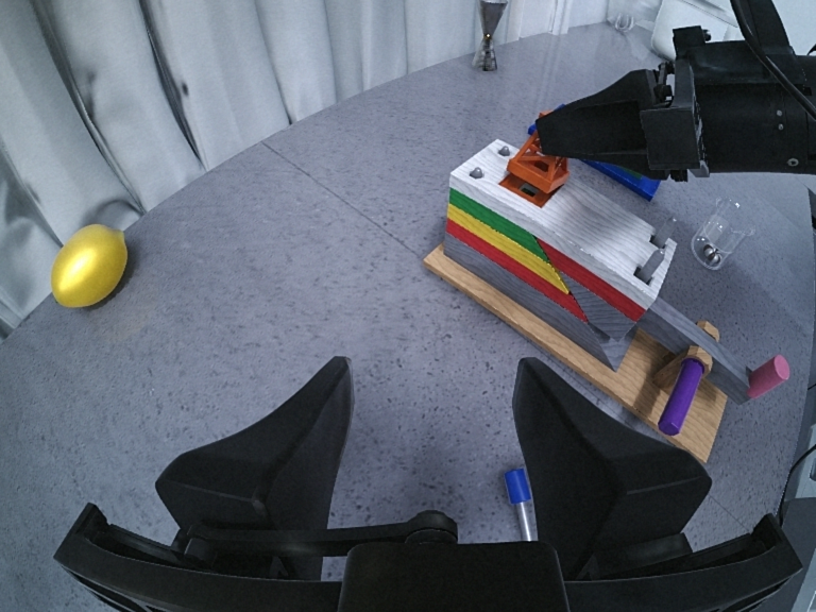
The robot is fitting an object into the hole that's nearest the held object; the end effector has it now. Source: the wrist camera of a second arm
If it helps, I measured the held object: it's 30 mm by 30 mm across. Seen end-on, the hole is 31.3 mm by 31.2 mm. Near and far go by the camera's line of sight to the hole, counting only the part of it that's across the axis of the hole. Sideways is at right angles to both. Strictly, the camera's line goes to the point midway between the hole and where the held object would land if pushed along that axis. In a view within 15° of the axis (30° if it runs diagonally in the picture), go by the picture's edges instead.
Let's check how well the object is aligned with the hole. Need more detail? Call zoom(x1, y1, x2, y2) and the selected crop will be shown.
zoom(500, 120, 620, 240)
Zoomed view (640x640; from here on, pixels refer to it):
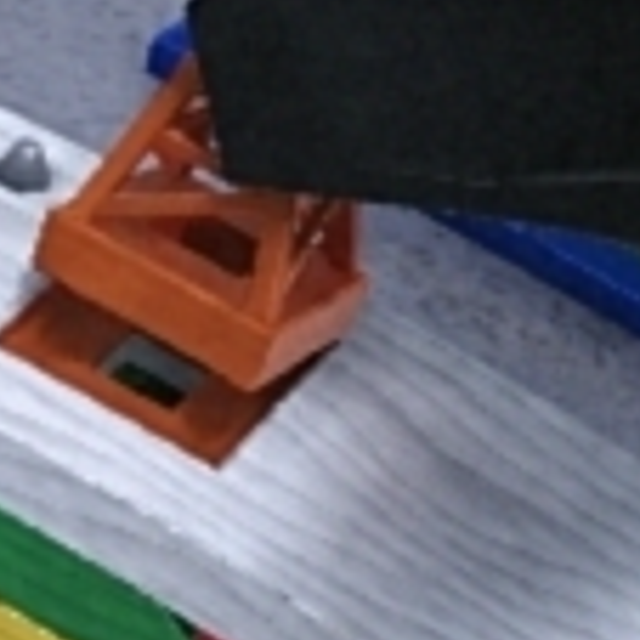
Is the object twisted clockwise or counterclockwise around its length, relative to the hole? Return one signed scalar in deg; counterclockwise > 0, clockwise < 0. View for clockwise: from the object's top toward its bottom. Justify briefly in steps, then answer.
Across its bottom, its midline runs from [87, 240] to [302, 363]
Matched to the hole, that would run from [84, 241] to [304, 361]
So it's rolled about 3° clockwise
Answer: -3
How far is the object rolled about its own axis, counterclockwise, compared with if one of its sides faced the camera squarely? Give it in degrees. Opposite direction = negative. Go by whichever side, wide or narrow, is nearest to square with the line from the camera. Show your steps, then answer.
Across its bottom, its midline runs from [87, 240] to [302, 363]
Square to the camera, that would run from [73, 251] to [312, 350]
So it's rolled about 19° clockwise
Answer: -19
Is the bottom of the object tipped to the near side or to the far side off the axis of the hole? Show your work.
Bottom at [193, 299]
10 mm back along its center line: [221, 226]
If it were straight, that would be at [212, 232]
The difference has a component of 9.6 px to the far side
At about 4.73 px/mm, that's 9.6 / 4.73 = 2.0 mm
Its top leans asin(2.0 / 10) = 12° that way, so its bottom points to the near side
Answer: near side
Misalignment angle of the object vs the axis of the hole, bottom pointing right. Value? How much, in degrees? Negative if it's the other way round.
-4
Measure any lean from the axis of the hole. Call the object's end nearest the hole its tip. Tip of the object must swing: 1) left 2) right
2
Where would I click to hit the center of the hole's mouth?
[162, 336]
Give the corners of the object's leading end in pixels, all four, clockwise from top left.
[24, 267], [144, 215], [350, 333], [248, 397]
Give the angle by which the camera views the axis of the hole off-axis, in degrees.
53
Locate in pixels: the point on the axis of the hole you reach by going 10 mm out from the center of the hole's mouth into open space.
[181, 270]
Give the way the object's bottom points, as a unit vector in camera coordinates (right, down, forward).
[-0.14, 0.66, 0.74]
